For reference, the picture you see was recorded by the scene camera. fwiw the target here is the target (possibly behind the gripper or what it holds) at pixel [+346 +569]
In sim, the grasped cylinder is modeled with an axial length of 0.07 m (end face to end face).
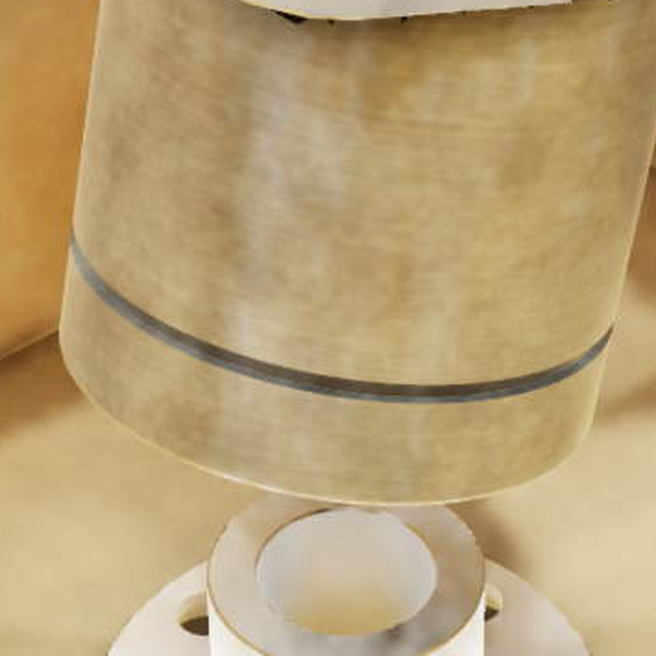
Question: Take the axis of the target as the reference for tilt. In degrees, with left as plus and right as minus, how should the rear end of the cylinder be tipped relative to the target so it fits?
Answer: +9.8°

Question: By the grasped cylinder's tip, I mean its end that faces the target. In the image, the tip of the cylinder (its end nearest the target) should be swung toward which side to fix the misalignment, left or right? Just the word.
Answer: right

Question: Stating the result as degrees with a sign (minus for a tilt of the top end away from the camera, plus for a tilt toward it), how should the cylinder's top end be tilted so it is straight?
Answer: +12.1°

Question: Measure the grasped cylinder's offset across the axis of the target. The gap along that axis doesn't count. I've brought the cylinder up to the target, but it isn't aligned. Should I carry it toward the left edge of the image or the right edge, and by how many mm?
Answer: The right edge, 1.6 mm

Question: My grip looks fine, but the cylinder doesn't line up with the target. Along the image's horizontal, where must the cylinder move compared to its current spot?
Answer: To the right of it.
